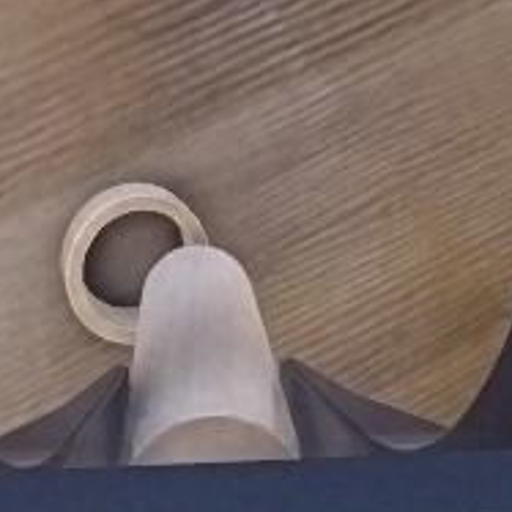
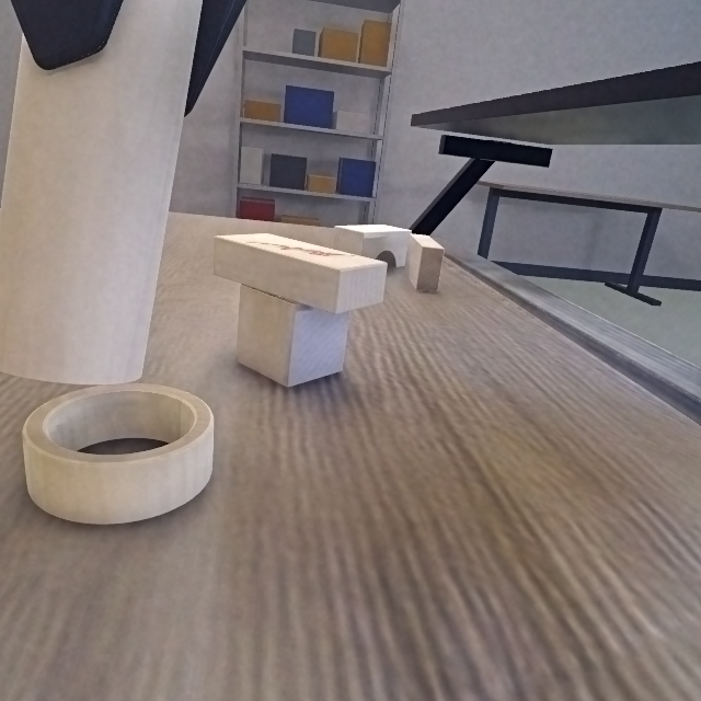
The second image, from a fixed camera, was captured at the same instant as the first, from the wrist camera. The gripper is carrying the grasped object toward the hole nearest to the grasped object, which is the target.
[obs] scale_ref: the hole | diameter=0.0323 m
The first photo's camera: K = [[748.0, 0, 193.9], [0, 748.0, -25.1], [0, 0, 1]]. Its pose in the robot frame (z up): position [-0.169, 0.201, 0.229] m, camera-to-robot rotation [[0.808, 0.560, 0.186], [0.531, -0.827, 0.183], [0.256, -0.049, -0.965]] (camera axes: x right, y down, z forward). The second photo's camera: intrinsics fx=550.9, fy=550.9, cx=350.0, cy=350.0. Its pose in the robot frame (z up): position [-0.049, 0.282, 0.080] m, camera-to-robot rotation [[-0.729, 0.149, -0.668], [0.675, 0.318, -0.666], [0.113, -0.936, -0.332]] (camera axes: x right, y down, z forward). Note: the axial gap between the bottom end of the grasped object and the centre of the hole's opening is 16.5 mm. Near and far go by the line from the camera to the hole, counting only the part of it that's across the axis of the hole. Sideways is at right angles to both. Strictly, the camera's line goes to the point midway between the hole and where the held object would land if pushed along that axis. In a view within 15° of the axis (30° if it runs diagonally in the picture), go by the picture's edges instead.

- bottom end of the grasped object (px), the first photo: (197, 302)
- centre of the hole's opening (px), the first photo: (140, 268)
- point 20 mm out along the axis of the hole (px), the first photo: (154, 294)
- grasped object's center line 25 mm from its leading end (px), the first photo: (200, 340)
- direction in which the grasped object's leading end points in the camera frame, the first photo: [-0.02, 0.08, 1.00]
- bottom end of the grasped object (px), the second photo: (66, 366)
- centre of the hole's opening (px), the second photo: (124, 416)
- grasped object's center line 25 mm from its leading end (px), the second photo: (83, 248)
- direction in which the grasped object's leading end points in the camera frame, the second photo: [-0.20, 0.97, 0.11]
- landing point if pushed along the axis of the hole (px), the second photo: (70, 435)
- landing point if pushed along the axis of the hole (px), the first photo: (182, 281)
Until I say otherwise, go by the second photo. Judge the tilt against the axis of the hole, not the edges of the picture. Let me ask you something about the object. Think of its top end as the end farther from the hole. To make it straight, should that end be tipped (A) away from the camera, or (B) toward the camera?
B
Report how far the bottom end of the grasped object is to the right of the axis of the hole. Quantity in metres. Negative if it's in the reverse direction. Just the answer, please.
-0.0113
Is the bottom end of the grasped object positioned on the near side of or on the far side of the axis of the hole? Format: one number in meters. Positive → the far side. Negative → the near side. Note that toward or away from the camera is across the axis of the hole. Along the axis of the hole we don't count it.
-0.0070
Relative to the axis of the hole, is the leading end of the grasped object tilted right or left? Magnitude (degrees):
10° left
